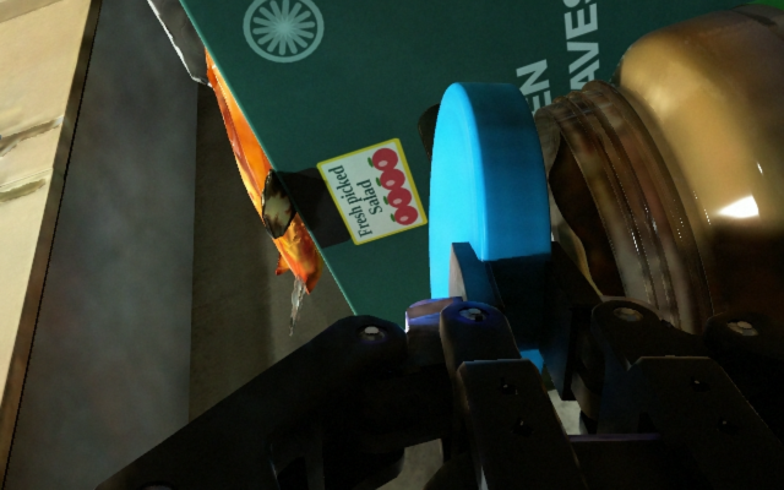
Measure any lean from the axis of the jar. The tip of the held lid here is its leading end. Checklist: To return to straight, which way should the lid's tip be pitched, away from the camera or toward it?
The tip should be pitched 10° toward the camera.

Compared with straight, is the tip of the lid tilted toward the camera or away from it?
The tip is tilted 10° away from the camera.

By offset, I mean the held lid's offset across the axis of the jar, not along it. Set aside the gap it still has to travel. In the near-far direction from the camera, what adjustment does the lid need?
Move it nearer the camera.

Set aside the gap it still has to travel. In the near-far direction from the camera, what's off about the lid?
It's too far from the camera.

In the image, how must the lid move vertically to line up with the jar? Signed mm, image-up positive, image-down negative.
-7.6 mm

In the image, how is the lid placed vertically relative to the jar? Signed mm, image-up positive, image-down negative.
+7.6 mm

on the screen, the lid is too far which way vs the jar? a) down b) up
b

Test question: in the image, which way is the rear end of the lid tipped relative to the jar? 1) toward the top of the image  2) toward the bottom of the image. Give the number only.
1

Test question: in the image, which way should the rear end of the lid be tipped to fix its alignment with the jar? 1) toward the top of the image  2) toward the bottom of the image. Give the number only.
2

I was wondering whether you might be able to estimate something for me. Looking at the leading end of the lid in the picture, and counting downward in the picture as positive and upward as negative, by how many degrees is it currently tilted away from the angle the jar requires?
+15°
